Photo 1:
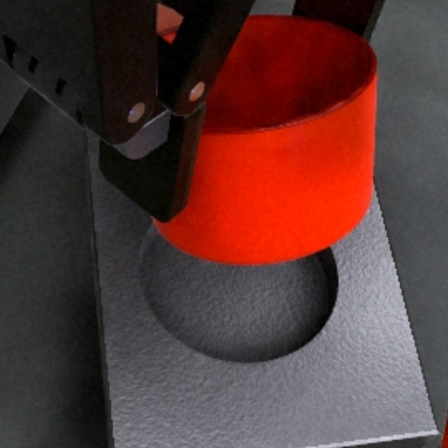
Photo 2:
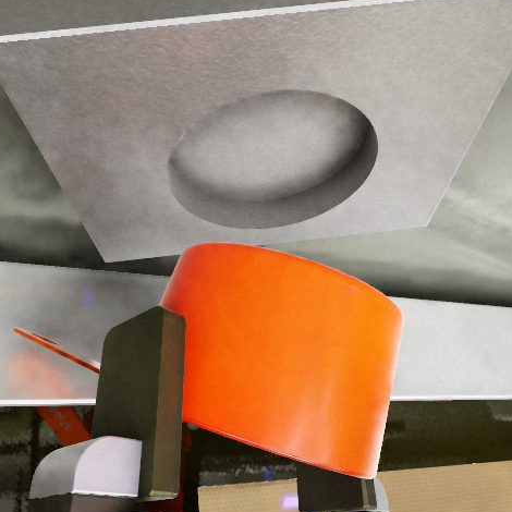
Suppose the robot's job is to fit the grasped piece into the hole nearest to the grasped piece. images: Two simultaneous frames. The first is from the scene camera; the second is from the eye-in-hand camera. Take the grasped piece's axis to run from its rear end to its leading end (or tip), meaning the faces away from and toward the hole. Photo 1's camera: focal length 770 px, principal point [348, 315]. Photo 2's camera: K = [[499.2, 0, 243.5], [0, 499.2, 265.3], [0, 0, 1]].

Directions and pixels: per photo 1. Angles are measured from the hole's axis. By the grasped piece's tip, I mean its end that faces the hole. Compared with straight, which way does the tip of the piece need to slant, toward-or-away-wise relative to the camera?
Away from the camera
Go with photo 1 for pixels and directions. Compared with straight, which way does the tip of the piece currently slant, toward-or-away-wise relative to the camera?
Toward the camera
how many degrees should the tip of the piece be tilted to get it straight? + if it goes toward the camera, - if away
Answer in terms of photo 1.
-18.7°
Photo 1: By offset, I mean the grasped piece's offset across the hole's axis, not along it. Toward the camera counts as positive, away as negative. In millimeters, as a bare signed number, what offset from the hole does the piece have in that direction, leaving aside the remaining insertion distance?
-1
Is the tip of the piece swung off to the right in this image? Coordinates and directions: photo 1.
Yes.
